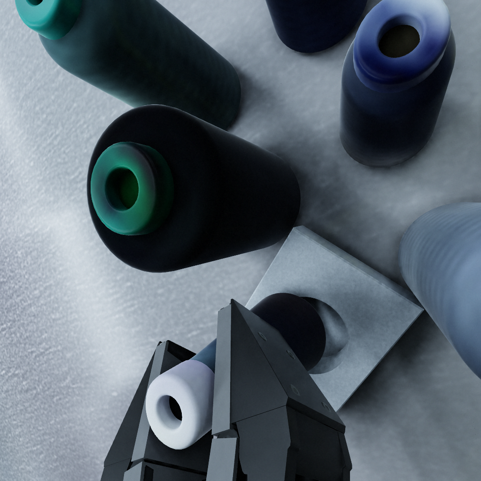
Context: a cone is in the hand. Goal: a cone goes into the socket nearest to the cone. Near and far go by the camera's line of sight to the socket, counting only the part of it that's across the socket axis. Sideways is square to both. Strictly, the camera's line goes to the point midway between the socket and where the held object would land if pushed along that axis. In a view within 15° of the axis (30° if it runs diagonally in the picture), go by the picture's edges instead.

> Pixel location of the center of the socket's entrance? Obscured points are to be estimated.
(306, 335)
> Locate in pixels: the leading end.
(287, 331)
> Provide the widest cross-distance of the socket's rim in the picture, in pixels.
85 px
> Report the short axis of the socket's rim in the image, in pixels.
72 px
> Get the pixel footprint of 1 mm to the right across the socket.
1.9
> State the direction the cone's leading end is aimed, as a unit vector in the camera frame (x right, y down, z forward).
[0.50, 0.03, 0.87]
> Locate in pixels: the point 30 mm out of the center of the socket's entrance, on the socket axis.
(293, 361)
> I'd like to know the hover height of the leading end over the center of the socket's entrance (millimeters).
7 mm
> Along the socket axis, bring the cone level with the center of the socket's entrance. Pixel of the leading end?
(290, 327)
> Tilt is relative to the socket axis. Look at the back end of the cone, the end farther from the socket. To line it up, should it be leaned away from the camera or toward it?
Away
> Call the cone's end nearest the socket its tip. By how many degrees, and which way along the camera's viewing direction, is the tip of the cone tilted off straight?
3.2° away from the camera
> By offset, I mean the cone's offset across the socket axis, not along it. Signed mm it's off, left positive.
10 mm
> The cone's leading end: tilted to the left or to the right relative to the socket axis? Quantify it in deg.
Right, 8.4°
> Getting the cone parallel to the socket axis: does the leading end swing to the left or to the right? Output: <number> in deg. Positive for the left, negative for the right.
8.4
